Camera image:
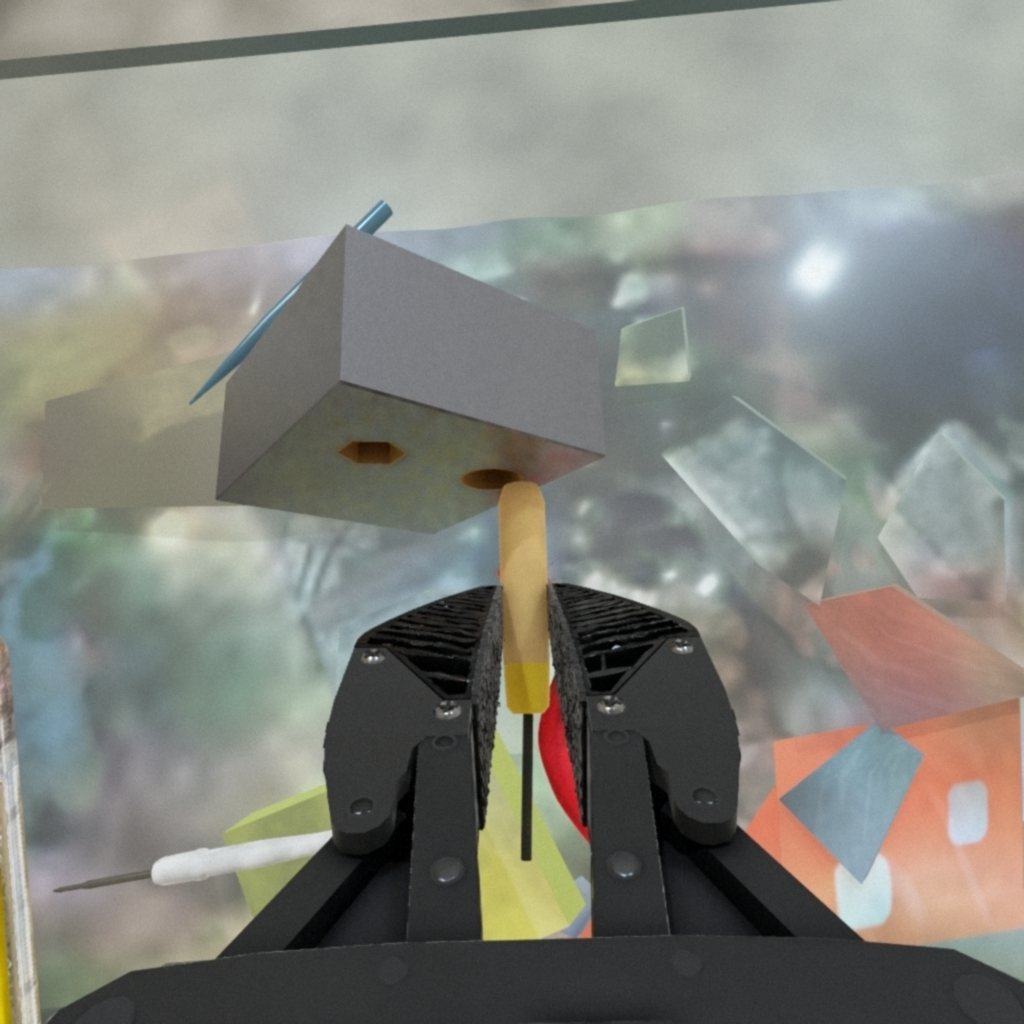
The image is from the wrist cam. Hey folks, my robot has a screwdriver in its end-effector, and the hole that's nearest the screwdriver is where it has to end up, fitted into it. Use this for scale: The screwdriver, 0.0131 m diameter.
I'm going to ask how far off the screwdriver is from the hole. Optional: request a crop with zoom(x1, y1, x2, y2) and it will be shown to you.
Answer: zoom(410, 430, 640, 660)
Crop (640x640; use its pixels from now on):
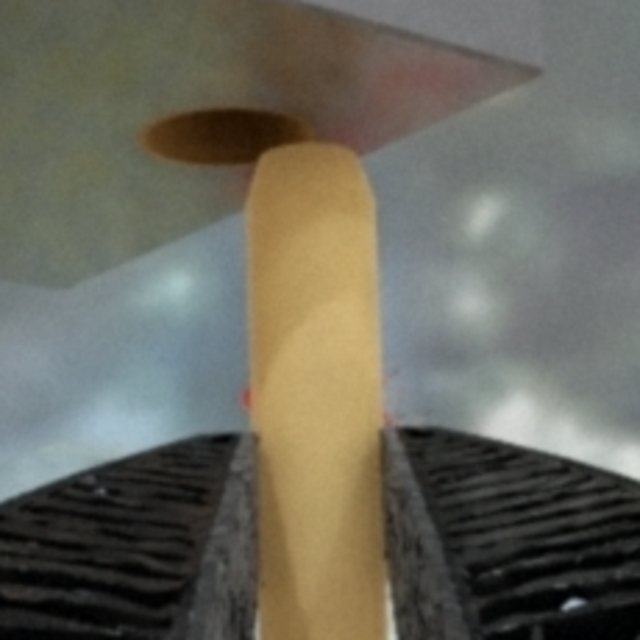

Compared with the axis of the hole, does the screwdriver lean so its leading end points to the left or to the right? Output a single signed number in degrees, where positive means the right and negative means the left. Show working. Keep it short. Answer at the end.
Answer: Leading end at (308, 159)
30 mm back along its center line: (318, 448)
If it were straight, that would be at (321, 448)
The difference has a component of 3.9 px to the left
At about 10.22 px/mm, that's 3.9 / 10.22 = 0.4 mm
Its tail end leans asin(0.4 / 30) = 1° that way, so its leading end points to the right
So: 1

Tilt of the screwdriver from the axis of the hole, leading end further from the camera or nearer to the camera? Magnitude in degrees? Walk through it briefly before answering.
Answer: Leading end at (308, 159)
30 mm back along its center line: (318, 448)
If it were straight, that would be at (321, 448)
The difference has a component of 0.5 px further from the camera
At about 1.95 px/mm, that's 0.5 / 1.95 = 0.3 mm
Its tail end leans asin(0.3 / 30) = 1° that way, so its leading end points nearer to the camera
So: nearer, 1°

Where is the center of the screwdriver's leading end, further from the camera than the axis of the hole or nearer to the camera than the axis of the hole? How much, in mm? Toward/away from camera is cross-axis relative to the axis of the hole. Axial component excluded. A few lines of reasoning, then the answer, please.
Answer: Leading end at (308, 159), hole at (226, 138)
Gap along the axis ≈ 3.6 mm
Pushed straight in, it lands at (307, 126)
Its miss has a component of 8.7 px nearer to the camera
Scale that way ≈ 3.35 px/mm
Offset = 8.7 / 3.35 = 2.6 mm
So: nearer, 2.6 mm

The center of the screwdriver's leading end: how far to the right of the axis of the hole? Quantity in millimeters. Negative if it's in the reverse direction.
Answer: 8.4

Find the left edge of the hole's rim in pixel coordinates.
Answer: (143, 141)

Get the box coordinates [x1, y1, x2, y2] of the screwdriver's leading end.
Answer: [255, 141, 361, 176]

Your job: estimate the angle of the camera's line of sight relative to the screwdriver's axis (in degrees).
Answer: 71°

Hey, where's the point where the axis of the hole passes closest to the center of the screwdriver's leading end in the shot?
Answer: (227, 170)

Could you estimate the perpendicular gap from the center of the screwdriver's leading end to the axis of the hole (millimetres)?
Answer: 8.8 mm
